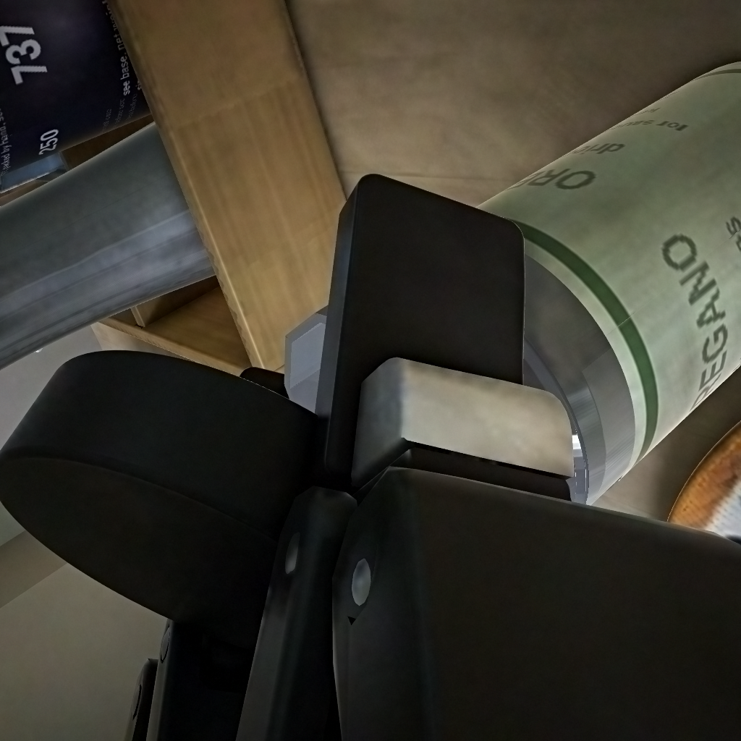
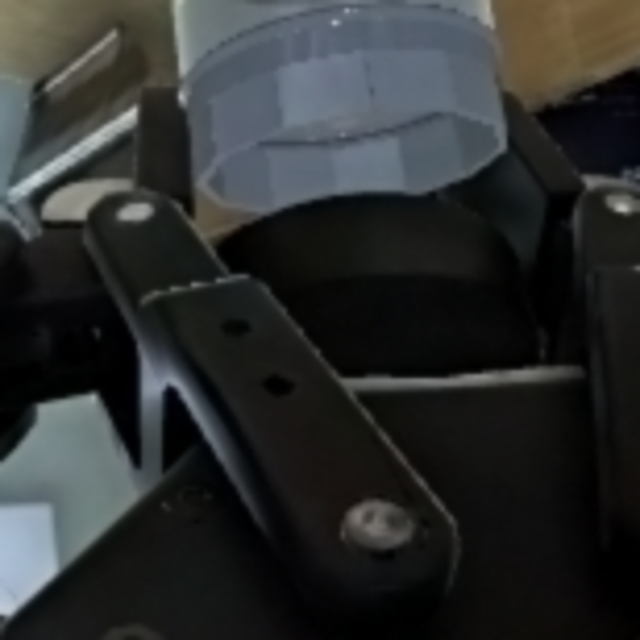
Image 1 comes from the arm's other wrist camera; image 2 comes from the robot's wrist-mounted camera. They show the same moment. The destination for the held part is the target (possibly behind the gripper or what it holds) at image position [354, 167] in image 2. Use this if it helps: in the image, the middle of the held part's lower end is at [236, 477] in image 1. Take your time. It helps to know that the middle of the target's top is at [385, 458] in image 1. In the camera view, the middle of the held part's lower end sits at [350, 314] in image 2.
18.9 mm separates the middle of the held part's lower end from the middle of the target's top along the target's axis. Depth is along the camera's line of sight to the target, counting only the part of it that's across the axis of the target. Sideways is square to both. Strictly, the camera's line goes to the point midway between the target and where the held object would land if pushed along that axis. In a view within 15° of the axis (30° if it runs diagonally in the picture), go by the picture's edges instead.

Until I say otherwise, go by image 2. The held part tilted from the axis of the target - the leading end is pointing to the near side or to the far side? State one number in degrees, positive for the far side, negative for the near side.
28
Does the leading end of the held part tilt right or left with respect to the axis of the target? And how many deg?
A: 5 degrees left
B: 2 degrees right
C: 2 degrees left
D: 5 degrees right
C
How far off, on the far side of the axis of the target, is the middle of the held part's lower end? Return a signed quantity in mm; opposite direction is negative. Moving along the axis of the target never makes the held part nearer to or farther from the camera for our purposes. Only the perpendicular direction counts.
8.7
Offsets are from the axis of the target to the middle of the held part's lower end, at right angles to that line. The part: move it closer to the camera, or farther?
Closer
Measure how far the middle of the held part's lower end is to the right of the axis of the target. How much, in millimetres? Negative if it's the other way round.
-3.6
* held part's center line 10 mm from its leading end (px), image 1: [200, 547]
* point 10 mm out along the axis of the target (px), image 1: [330, 499]
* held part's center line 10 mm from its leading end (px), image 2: [359, 371]
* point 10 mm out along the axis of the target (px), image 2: [365, 236]
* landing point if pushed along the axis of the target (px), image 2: [332, 189]
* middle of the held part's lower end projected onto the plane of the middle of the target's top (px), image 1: [347, 400]
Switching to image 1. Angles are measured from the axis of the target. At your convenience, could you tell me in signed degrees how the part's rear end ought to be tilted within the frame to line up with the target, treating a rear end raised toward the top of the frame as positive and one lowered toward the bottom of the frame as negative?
+27°
